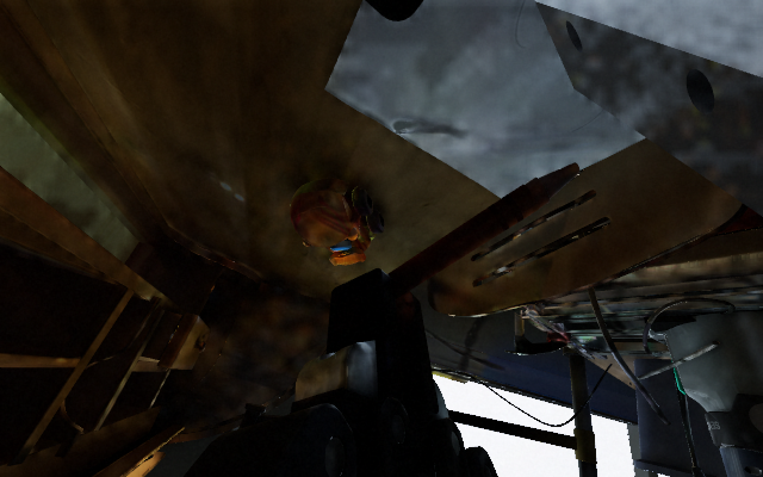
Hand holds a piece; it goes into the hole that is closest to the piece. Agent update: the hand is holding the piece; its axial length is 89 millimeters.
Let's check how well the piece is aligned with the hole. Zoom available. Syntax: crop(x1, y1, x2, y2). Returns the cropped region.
crop(413, 0, 763, 350)
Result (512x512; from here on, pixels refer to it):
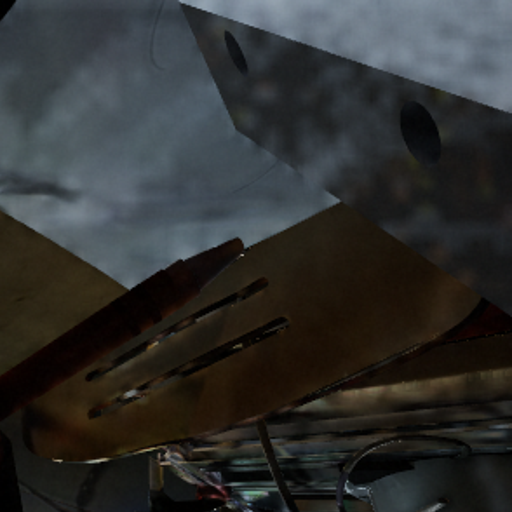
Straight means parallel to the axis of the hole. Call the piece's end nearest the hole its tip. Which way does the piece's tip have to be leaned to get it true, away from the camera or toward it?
Toward
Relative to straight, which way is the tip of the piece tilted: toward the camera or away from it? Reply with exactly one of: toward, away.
away
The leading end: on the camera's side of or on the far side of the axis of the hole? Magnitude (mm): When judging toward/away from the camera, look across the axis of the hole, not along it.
camera's side, 0.4 mm
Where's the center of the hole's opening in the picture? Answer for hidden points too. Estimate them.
(419, 135)
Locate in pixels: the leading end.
(241, 244)
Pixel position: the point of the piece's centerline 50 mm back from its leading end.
(28, 381)
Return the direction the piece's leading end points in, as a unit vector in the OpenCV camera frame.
[0.79, -0.56, -0.26]
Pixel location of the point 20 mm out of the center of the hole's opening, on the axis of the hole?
(288, 215)
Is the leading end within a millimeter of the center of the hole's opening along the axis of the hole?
no
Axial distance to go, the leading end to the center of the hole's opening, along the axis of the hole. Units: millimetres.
28.6 mm
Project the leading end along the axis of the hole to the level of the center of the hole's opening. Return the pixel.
(420, 134)
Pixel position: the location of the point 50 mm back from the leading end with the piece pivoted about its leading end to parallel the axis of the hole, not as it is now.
(35, 370)
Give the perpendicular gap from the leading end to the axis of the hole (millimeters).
0.4 mm
